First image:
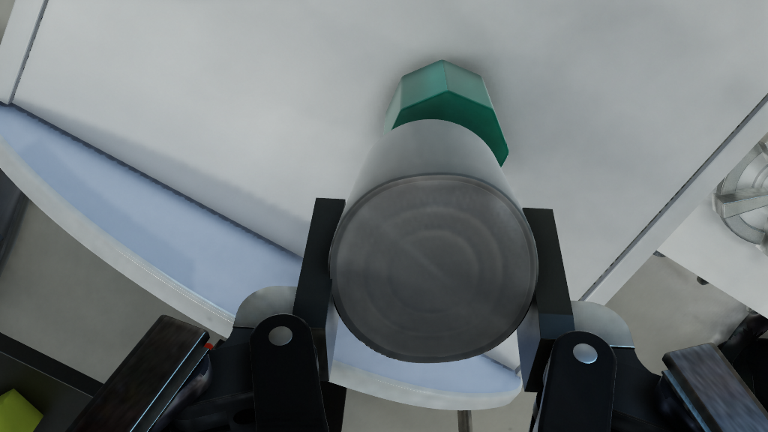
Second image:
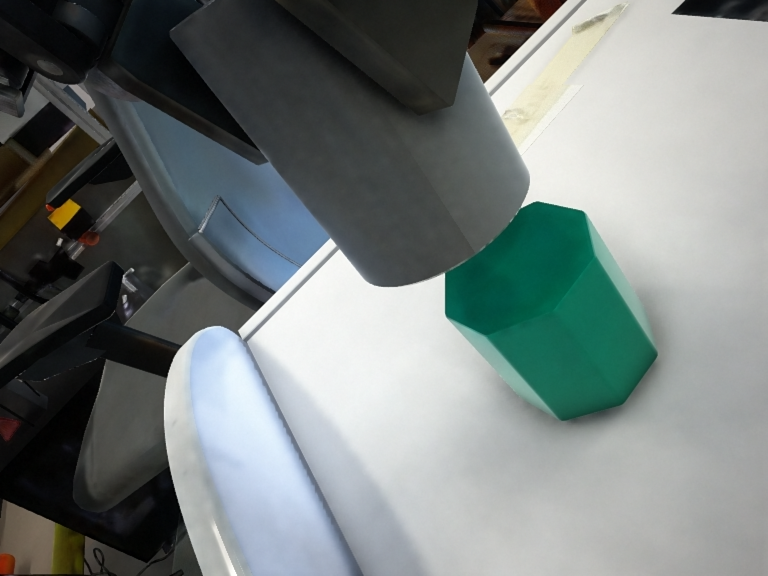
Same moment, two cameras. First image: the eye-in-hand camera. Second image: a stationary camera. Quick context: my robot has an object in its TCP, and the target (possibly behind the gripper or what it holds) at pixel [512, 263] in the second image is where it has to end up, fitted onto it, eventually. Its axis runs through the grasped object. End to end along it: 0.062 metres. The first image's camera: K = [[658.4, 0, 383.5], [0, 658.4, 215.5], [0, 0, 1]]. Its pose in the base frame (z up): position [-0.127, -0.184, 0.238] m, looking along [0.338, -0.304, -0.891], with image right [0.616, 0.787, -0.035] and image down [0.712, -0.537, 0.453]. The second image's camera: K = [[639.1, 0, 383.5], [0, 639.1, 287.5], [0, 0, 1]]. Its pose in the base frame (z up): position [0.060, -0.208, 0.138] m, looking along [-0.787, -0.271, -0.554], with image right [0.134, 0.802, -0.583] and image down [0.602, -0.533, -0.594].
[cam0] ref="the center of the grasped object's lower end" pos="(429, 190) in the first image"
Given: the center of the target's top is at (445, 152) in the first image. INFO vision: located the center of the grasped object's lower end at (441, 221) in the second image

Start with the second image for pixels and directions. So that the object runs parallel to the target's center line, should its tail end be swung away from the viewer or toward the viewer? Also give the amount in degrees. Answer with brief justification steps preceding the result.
If it were straight, the object would be seen about 57° from end-on
It's seen about 64° from end-on
Its tail end leans 64 - 57 = 7° away from the viewer, so its leading end points toward the viewer
So: 7° toward
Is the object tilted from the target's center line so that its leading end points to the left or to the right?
left
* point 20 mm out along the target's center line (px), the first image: (448, 177)
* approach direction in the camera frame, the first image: [0.03, -0.45, 0.89]
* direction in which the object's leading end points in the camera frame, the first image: [0.06, -0.32, 0.95]
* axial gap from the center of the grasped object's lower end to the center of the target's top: 20.6 mm
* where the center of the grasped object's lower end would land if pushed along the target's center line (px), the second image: (487, 278)
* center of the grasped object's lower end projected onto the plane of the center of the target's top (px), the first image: (428, 163)
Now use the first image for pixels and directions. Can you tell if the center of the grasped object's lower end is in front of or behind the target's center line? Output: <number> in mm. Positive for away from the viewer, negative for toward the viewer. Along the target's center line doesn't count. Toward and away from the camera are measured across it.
+3.3
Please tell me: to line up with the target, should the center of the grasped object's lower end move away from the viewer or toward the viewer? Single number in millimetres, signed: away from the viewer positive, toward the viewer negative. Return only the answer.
-3.3
